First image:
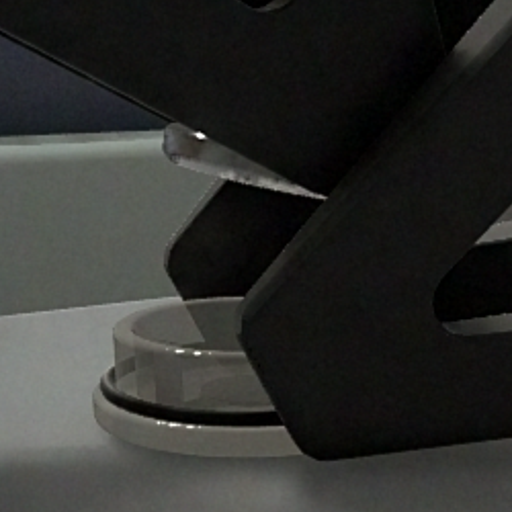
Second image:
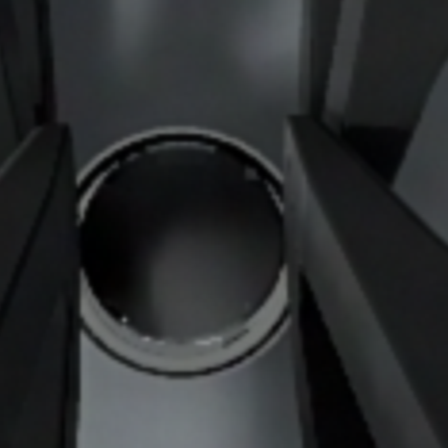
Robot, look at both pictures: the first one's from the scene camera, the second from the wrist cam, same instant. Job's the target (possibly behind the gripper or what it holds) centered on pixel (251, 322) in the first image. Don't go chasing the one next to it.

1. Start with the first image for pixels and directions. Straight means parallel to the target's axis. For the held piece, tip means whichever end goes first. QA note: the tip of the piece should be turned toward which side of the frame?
Right
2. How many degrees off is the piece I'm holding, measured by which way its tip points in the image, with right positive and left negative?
-11°
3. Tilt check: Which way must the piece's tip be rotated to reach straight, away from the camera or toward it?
The tip must be rotated 3° away from the camera.
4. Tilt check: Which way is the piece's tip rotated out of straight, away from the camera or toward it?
The tip is rotated 3° toward the camera.
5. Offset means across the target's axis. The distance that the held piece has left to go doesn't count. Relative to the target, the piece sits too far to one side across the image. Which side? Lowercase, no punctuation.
right
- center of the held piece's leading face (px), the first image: [272, 181]
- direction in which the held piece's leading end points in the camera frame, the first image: [-0.21, 0.94, 0.28]
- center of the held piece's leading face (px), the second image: [182, 245]
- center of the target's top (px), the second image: [180, 259]
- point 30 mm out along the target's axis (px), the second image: [185, 284]
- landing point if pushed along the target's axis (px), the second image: [180, 238]
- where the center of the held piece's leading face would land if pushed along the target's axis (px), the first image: [276, 320]
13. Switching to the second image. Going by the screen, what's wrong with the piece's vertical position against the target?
It's high
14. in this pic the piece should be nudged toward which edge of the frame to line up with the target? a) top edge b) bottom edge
b
